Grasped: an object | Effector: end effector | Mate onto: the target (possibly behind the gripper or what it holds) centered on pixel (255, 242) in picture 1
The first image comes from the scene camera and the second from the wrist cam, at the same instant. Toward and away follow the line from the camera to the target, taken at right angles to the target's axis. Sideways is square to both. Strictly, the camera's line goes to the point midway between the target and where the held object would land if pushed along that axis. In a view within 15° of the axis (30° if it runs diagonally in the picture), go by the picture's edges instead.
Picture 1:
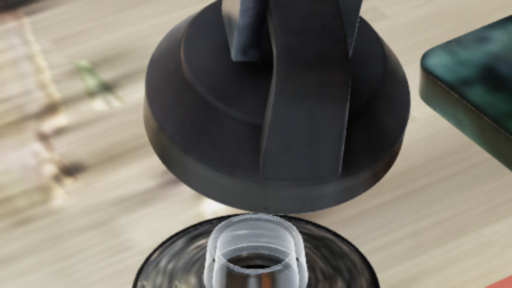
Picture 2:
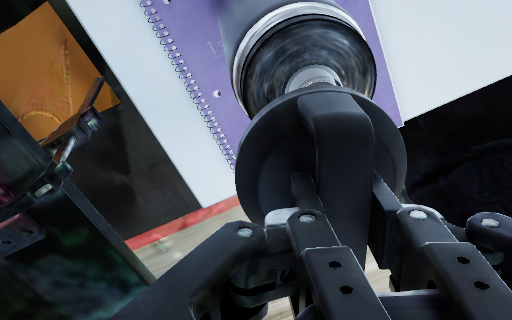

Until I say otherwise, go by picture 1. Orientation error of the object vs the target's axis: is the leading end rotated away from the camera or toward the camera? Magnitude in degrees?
Away, 9 degrees
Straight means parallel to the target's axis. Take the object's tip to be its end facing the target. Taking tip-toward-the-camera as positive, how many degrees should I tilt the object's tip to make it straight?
9 degrees
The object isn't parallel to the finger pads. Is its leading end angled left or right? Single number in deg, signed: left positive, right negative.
-1
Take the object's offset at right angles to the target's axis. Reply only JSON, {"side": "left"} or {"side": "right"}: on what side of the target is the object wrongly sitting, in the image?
{"side": "right"}
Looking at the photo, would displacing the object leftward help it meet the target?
Yes
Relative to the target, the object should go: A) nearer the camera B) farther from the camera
A
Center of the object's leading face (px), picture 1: (274, 116)
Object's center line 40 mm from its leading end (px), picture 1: (288, 14)
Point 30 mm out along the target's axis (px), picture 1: (254, 161)
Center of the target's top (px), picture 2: (319, 102)
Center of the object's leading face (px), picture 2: (316, 165)
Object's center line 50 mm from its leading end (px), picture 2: (341, 217)
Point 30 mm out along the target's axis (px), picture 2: (335, 129)
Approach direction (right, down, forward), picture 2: [-0.12, -0.52, 0.85]
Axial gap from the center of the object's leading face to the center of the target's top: 32.8 mm
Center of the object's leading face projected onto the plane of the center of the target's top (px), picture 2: (301, 132)
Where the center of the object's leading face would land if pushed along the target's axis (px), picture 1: (274, 203)
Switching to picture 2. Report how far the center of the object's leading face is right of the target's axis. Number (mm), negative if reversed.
-15.4
